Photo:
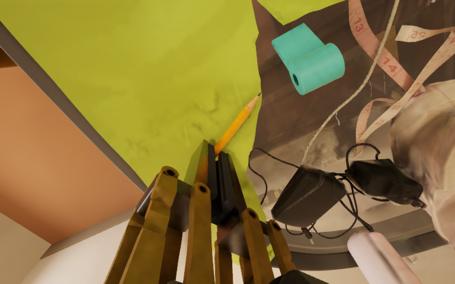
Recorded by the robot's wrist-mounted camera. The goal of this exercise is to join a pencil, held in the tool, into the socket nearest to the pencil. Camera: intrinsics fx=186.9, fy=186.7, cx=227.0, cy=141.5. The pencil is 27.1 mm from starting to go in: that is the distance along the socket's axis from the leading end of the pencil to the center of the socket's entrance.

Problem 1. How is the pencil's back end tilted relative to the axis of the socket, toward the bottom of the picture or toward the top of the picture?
down

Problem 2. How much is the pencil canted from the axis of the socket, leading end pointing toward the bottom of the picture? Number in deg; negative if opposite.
-26.9

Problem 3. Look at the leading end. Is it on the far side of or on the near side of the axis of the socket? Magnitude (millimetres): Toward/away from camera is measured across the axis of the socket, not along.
Unclear from this view: somewhere between 8.0 mm to the near side and 5.0 mm to the far side. I'd look again from closer, or from another side.

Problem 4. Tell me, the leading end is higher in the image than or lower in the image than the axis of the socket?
higher

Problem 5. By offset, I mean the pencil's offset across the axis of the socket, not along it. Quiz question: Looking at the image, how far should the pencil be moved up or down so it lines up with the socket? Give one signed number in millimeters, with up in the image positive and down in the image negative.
-3.6 mm
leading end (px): [261, 92]
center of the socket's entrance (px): [295, 79]
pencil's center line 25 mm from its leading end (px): [242, 116]
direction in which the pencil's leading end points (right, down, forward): [0.59, -0.76, -0.28]
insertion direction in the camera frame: [0.89, -0.41, -0.21]
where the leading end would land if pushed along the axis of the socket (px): [293, 75]
